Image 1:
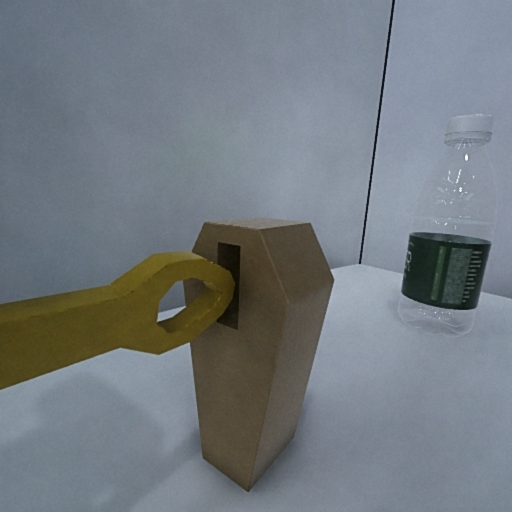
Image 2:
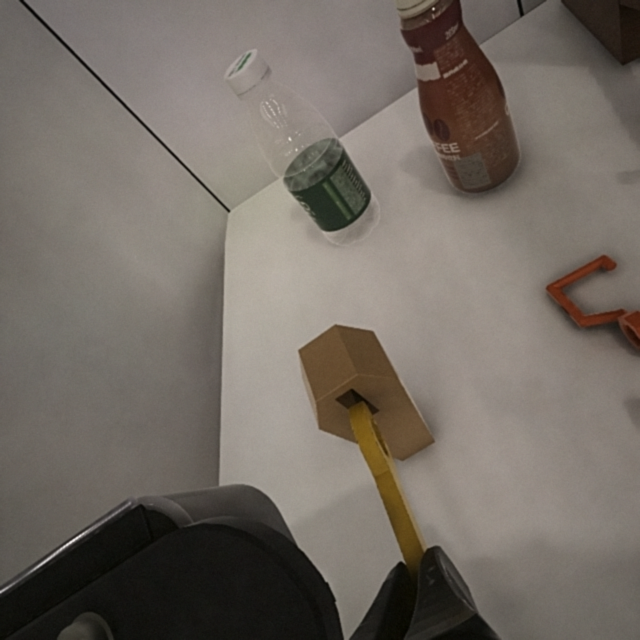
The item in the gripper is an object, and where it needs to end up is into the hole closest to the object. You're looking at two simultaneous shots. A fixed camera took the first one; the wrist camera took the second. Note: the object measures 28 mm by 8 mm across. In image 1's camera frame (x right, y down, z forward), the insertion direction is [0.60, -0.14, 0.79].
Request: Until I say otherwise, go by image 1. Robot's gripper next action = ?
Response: Tilt the object's tail end 3 degrees toward the bottom of the picture, pivoting on its leading end. Twist it 9 degrees anticlockwise, as seen from its tail end. Then slide it straight in.
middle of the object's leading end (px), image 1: [225, 287]
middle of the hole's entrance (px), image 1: [227, 286]
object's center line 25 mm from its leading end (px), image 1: [167, 302]
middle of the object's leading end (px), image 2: [358, 406]
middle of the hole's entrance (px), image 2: [358, 405]
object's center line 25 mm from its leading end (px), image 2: [374, 448]
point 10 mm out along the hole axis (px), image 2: [364, 421]
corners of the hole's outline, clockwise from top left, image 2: [334, 399], [351, 388], [379, 410], [363, 420]
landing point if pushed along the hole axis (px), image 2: [357, 405]
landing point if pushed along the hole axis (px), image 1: [227, 286]
